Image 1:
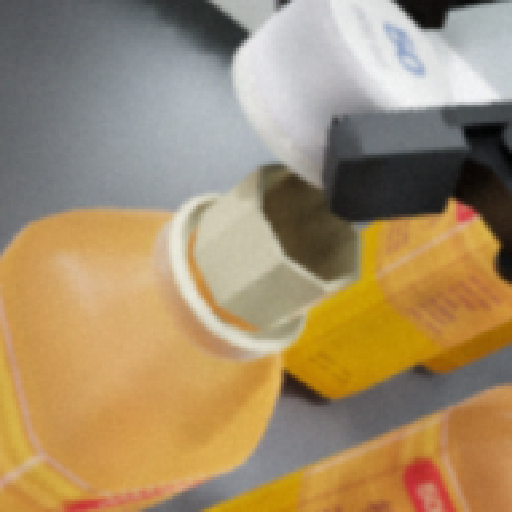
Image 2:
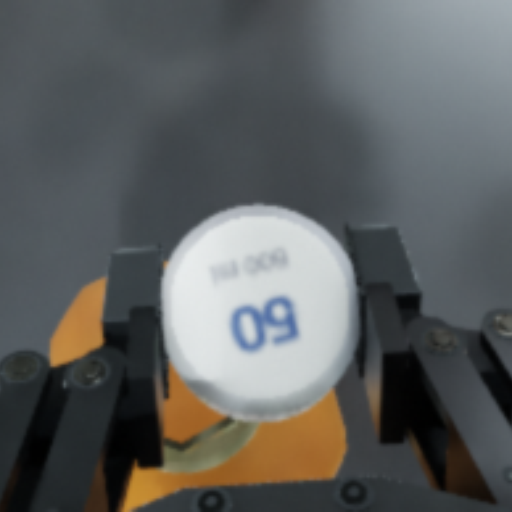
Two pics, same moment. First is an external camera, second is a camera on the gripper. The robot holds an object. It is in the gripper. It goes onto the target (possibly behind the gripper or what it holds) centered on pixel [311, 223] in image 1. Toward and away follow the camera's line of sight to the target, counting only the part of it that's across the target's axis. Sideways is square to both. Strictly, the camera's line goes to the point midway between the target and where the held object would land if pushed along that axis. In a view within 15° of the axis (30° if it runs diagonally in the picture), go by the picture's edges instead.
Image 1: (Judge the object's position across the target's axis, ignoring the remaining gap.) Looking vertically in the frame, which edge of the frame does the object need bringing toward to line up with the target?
The bottom edge

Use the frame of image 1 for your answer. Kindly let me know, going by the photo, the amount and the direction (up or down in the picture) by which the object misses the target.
Up, 15.8 mm
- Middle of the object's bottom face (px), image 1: [306, 114]
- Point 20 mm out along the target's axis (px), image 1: [396, 165]
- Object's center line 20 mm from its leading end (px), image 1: [390, 47]
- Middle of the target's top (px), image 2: [176, 371]
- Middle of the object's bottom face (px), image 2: [258, 322]
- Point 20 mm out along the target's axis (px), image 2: [166, 360]
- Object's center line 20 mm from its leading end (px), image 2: [259, 304]
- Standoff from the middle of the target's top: 9.4 mm
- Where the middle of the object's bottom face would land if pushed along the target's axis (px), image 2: [259, 329]
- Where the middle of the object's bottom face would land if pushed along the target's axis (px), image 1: [270, 142]
